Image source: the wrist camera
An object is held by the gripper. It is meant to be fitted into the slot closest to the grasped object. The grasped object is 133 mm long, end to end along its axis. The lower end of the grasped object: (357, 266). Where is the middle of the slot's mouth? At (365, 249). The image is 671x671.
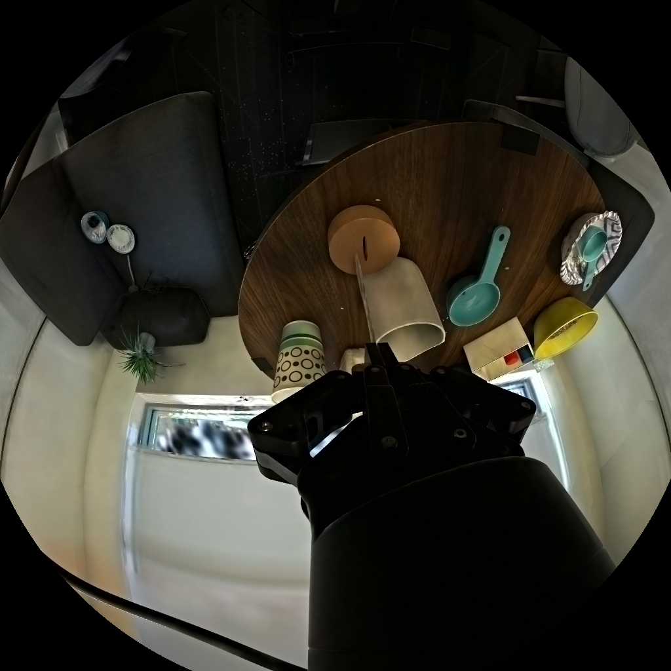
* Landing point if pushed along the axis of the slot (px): (356, 261)
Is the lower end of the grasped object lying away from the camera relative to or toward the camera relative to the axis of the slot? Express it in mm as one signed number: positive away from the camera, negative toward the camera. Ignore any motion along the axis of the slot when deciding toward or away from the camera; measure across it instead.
13
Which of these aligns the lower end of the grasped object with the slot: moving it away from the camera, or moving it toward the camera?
Toward
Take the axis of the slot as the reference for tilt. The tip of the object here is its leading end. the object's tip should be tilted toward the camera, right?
yes
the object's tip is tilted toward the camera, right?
no
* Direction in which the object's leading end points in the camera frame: [-0.05, -0.72, 0.69]
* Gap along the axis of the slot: 8 mm
